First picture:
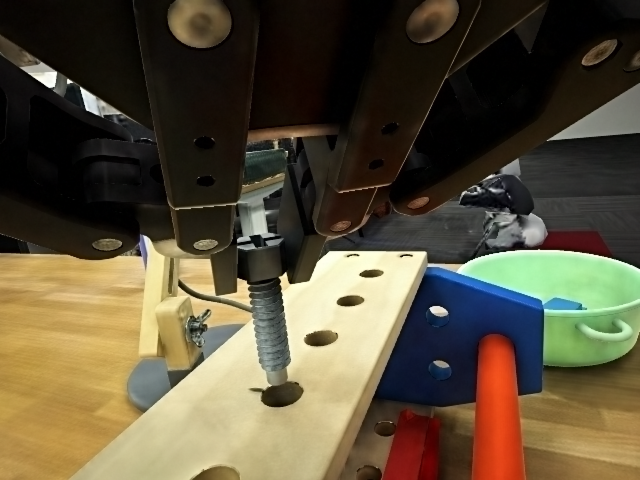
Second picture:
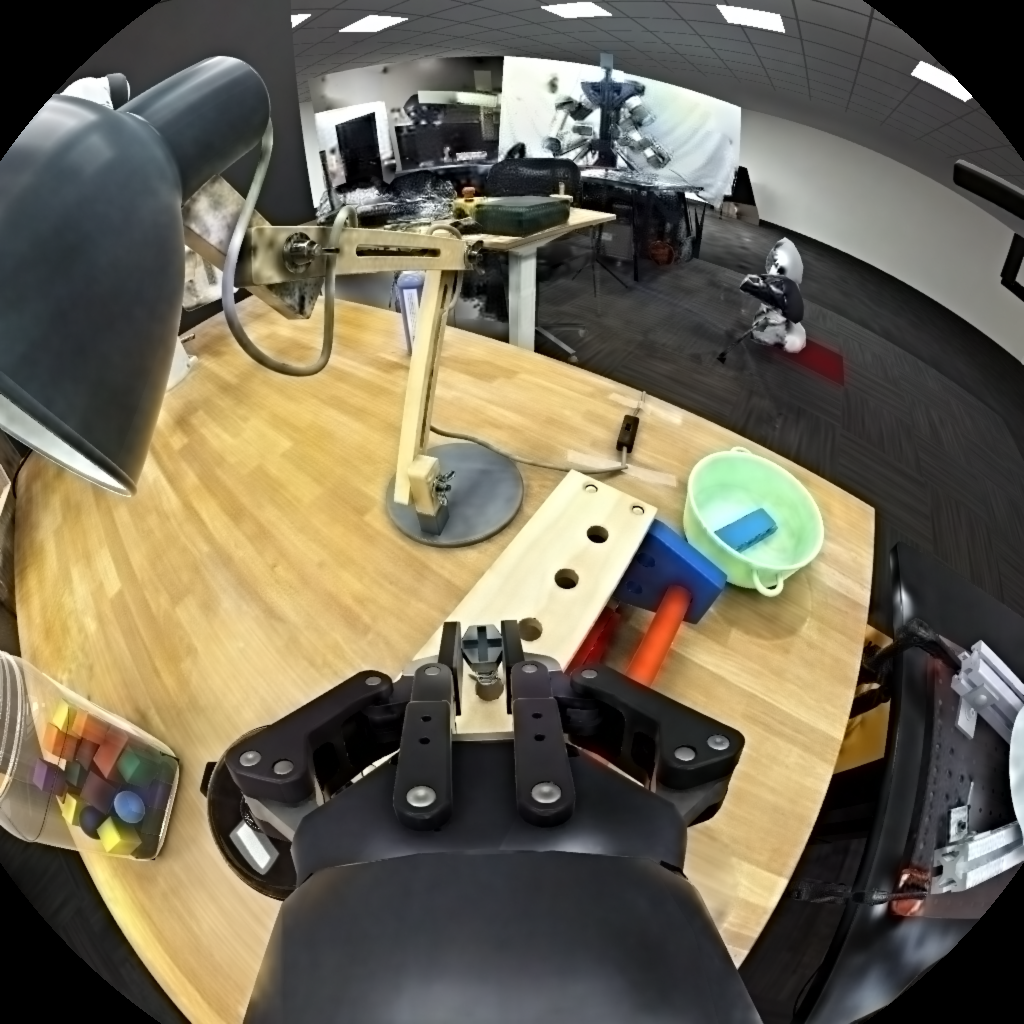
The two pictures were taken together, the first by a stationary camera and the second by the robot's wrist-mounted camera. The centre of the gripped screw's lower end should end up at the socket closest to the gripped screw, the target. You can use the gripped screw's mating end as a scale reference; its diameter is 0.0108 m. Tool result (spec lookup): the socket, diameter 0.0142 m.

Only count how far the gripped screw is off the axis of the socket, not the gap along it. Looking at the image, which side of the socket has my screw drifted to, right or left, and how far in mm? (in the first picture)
Left, 0.7 mm
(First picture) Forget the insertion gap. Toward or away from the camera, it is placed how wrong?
Too far away from the camera
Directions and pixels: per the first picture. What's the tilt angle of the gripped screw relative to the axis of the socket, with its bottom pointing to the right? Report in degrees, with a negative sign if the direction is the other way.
-1
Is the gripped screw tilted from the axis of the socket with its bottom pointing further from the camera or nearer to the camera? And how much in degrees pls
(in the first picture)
1° further
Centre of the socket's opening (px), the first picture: x=281, y=393
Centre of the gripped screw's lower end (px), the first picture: x=277, y=380
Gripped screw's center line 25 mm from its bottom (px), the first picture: x=268, y=315
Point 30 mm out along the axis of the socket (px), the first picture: x=269, y=314
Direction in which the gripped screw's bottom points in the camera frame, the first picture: [0.10, 0.96, 0.27]
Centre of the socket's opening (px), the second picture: x=489, y=687
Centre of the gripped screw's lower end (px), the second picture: x=487, y=679
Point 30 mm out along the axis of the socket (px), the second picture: x=485, y=668
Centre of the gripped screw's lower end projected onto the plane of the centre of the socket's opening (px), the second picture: x=488, y=681
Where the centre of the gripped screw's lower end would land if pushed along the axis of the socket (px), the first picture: x=279, y=388
